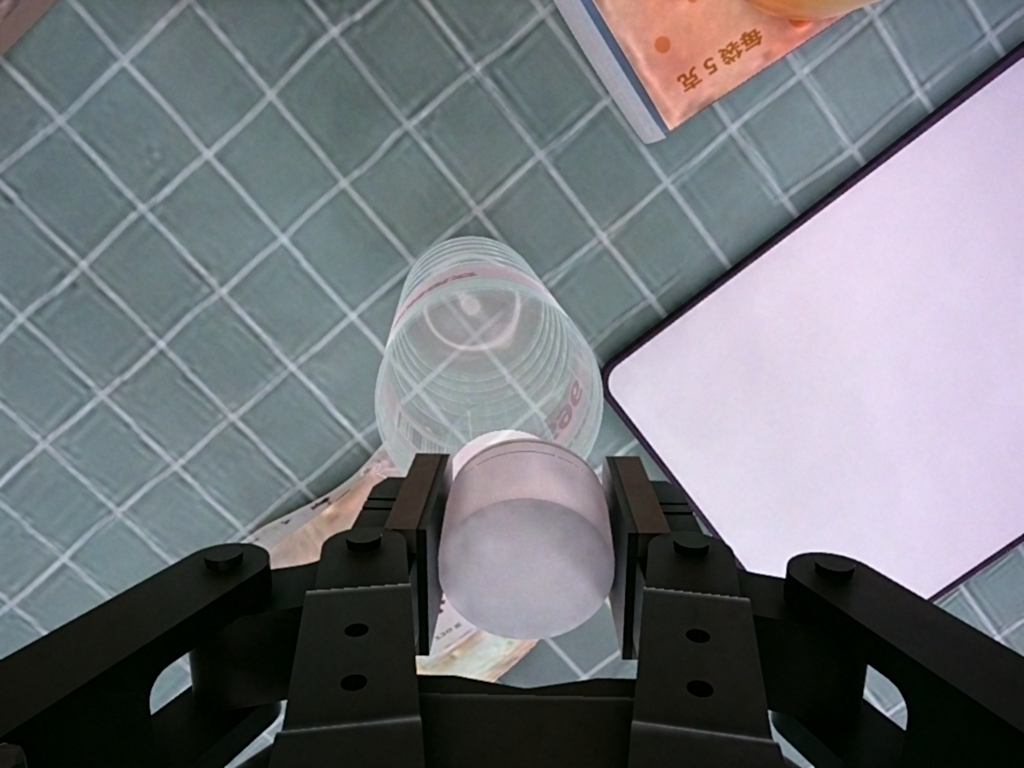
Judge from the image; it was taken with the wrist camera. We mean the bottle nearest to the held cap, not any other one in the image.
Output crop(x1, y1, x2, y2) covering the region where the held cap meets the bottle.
crop(350, 390, 630, 670)
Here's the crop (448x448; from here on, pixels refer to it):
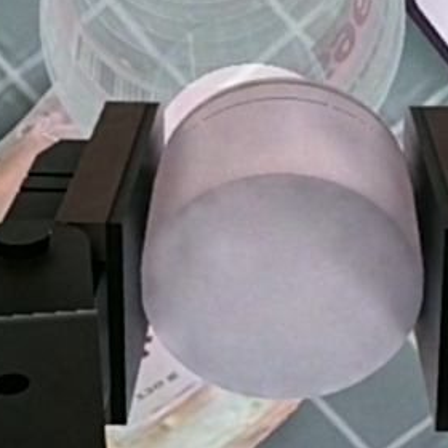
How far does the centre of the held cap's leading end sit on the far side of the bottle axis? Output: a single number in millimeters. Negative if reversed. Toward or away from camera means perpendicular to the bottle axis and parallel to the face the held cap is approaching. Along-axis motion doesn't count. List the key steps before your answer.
Leading end at (282,187), bottle at (249,156)
Gap along the axis ≈ 13.3 mm
Pushed straight on, it lands at (272,144)
Its miss has a component of 7.3 px nearer to the camera
Scale that way ≈ 6.97 px/mm
Offset = 7.3 / 6.97 = 1.0 mm
=> -1.0
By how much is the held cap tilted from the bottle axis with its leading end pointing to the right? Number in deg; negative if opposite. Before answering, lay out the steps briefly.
Leading end at (282,187)
20 mm back along its center line: (281,288)
If it were straight, that would be at (301,265)
The difference has a component of 24.0 px to the left
At about 9.29 px/mm, that's 24.0 / 9.29 = 2.6 mm
Its rear end leans asin(2.6 / 20) = 7° that way, so its leading end points to the right
=> 7
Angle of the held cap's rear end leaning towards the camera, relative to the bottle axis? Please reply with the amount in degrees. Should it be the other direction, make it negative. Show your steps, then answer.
Leading end at (282,187)
20 mm back along its center line: (281,288)
If it were straight, that would be at (301,265)
The difference has a component of 18.9 px further from the camera
At about 8.29 px/mm, that's 18.9 / 8.29 = 2.3 mm
Its rear end leans asin(2.3 / 20) = 7° that way, so its leading end points nearer to the camera
=> -7
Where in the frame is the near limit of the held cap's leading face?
(257,77)
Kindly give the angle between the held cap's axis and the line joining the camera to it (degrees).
33
